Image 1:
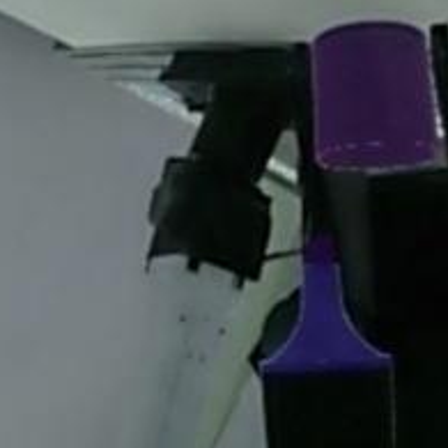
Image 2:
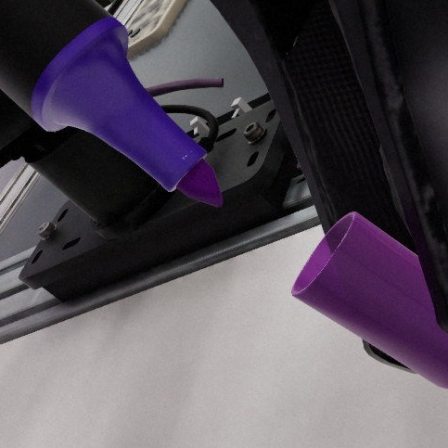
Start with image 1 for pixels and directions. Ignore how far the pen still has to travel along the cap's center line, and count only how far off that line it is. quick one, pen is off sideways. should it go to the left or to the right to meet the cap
to the right
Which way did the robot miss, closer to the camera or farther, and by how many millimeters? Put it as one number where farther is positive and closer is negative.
-3.7 mm
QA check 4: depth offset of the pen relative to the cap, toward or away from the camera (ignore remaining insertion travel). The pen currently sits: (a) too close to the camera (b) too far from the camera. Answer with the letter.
a
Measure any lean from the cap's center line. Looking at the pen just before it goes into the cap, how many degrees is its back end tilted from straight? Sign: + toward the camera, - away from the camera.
-8.3°
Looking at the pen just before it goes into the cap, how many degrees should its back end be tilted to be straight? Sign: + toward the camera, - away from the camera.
+8.3°
